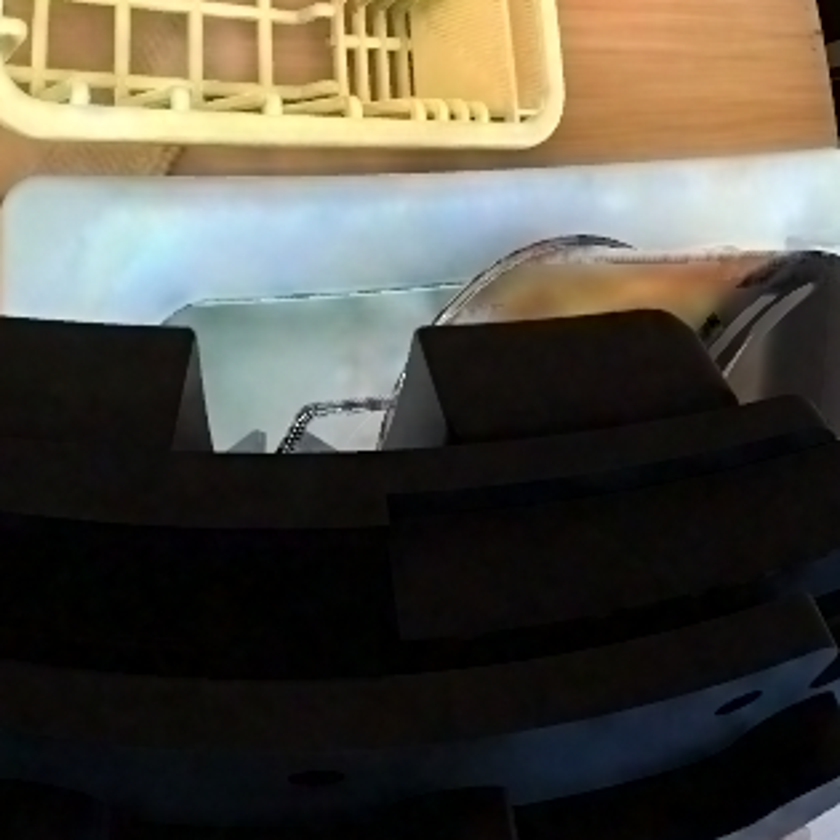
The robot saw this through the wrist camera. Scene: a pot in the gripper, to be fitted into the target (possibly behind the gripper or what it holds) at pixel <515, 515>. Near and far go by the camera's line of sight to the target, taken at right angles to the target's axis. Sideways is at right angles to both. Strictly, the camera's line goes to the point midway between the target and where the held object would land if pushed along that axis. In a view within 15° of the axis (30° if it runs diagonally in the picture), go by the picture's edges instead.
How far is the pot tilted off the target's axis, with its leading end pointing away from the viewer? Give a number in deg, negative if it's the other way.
-7

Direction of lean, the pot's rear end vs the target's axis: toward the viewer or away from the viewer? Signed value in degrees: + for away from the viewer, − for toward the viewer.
7

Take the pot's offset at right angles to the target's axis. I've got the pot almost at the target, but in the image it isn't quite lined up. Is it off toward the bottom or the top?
top

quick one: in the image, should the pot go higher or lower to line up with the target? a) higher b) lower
b

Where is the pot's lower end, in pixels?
(562, 442)

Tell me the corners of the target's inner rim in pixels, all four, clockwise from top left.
(138, 295), (757, 237), (750, 616), (169, 779)

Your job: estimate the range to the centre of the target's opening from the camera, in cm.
20.8 cm

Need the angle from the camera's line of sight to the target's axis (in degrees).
36°

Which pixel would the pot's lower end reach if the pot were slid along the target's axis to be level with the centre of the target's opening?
(523, 429)
